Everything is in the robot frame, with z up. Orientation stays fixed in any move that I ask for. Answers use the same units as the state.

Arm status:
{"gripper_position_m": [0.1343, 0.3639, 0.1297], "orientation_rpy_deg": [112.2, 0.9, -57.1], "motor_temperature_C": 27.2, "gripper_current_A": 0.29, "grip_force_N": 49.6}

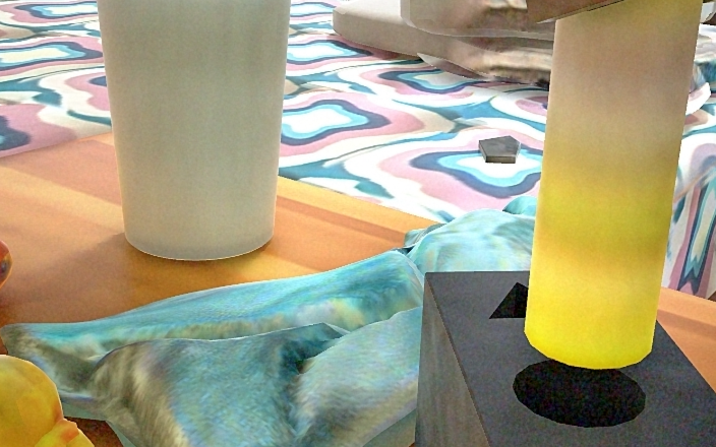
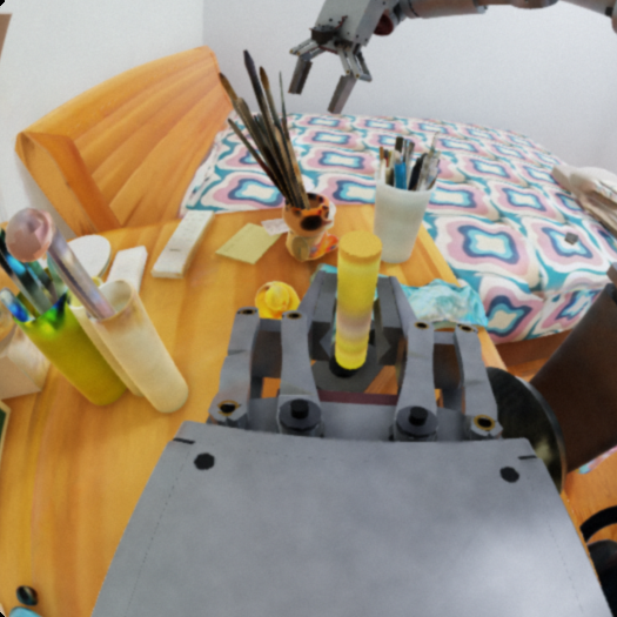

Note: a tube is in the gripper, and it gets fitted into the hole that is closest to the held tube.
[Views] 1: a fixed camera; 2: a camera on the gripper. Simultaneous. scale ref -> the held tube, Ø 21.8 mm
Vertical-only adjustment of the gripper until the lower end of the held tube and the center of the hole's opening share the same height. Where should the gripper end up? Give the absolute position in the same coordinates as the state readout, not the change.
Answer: [0.1343, 0.3639, 0.1218]

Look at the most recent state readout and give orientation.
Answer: [112.2, 0.9, -57.1]

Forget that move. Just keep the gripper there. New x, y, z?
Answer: [0.1343, 0.3639, 0.1297]
